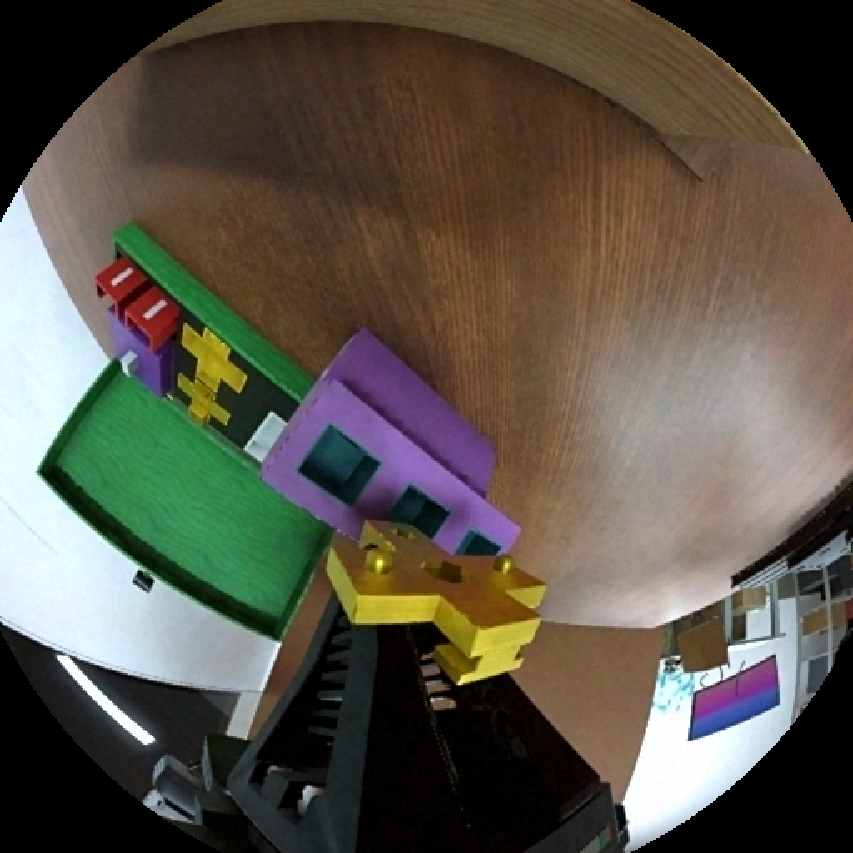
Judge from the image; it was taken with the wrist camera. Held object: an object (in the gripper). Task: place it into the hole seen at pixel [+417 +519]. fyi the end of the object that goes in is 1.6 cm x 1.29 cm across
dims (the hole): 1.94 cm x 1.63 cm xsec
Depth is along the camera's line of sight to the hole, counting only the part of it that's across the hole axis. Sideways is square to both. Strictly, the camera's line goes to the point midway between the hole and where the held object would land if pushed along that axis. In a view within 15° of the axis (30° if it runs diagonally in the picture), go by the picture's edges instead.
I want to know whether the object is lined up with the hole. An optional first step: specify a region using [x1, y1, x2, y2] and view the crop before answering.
[290, 420, 550, 680]
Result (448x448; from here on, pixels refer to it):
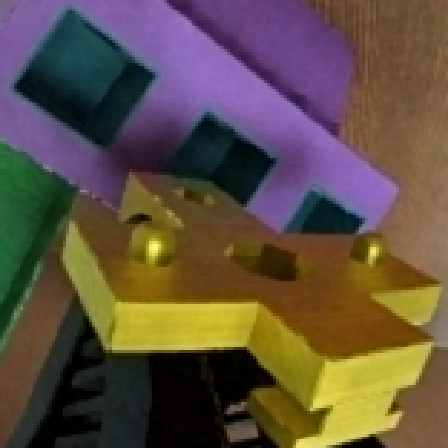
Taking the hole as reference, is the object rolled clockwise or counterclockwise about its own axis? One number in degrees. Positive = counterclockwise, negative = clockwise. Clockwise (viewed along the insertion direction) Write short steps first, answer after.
Across its leading end, its midline runs from (154, 240) to (171, 175)
Matched to the hole, that would run from (142, 237) to (182, 179)
So it's rolled about 22° counterclockwise
=> 22
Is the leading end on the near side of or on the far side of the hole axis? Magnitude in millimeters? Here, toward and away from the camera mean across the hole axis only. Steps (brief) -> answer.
Leading end at (162, 208), hole at (219, 171)
Gap along the axis ≈ 3.0 mm
Pushed straight in, it lands at (157, 202)
Its miss has a component of 25.1 px to the near side
Scale that way ≈ 4.57 px/mm
Offset = 25.1 / 4.57 = 5.5 mm
=> 5.5 mm to the near side
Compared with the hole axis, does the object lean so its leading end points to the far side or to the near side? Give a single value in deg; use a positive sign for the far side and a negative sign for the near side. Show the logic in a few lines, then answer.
If it were straight, the object would be seen about 30° from end-on
It's seen about 32° from end-on
Its back end leans 32 - 30 = 2° to the far side, so its leading end points to the near side
=> -2
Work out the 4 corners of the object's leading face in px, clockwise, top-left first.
(129, 170), (210, 180), (193, 243), (113, 237)
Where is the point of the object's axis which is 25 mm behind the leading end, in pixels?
(226, 273)
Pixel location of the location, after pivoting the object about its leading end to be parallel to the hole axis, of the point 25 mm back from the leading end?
(223, 272)
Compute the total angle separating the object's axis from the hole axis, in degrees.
2
